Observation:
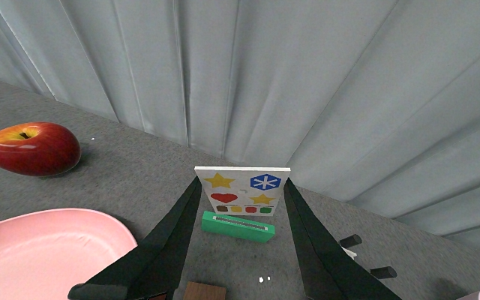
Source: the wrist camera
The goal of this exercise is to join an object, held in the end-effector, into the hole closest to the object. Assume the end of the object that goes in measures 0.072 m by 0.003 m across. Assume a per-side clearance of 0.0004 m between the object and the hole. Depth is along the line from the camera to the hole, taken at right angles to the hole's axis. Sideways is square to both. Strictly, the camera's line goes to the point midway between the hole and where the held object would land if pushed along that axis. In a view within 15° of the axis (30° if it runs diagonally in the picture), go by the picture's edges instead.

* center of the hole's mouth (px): (240, 223)
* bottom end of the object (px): (244, 214)
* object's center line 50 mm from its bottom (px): (243, 198)
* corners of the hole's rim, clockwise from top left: (216, 216), (264, 227), (264, 229), (215, 219)
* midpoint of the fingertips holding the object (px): (242, 176)
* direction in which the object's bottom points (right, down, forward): [0.04, 0.66, 0.75]
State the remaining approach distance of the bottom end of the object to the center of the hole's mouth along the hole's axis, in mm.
Unclear at this size: about 18 to 43 mm. A closer look would settle it.
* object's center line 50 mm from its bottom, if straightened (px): (255, 194)
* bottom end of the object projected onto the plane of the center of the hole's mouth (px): (238, 223)
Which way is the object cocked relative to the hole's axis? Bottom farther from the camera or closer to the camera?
farther
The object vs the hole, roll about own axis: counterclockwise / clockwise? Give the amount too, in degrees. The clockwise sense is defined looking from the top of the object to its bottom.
counterclockwise, 5°
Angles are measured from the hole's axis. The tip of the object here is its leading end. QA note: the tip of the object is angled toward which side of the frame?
Right
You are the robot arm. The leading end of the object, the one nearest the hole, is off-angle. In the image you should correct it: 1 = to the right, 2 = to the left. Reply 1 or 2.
2
